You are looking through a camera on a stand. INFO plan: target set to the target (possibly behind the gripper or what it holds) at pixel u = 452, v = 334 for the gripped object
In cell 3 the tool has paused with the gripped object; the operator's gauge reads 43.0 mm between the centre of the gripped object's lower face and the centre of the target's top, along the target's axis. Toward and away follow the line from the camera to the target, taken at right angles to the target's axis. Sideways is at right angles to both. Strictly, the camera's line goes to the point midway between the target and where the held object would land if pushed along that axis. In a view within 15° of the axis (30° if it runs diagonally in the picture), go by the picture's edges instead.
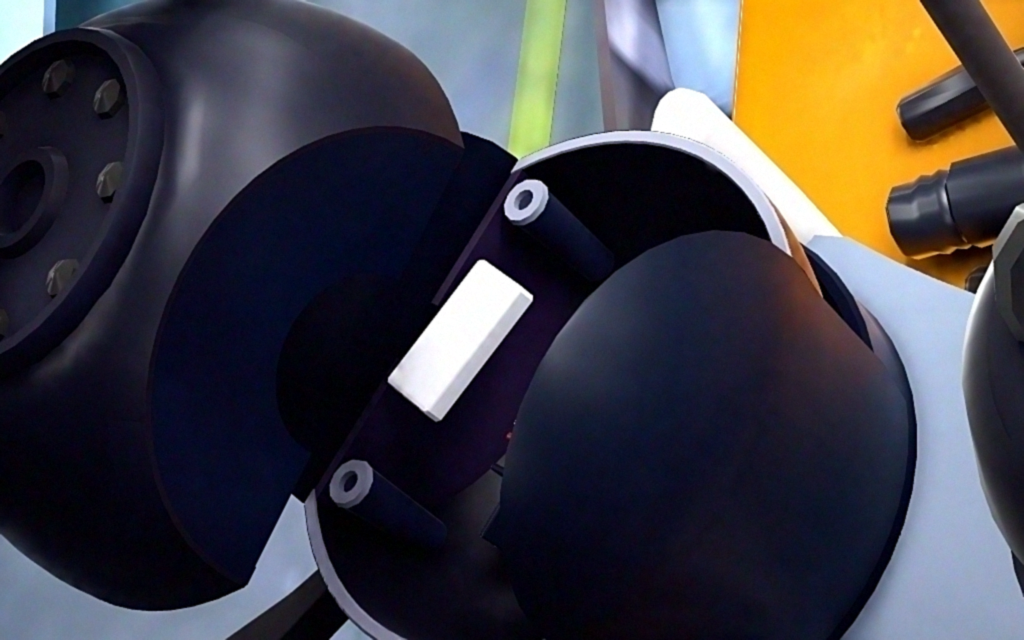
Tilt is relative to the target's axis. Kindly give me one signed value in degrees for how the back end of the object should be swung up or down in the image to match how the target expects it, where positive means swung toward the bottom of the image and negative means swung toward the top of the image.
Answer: -6°
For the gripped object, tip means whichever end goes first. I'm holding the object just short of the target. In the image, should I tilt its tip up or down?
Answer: Down
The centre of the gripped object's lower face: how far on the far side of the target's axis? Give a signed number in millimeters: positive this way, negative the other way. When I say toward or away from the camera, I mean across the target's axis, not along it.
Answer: 0
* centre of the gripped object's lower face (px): (229, 308)
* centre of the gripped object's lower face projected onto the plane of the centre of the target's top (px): (388, 420)
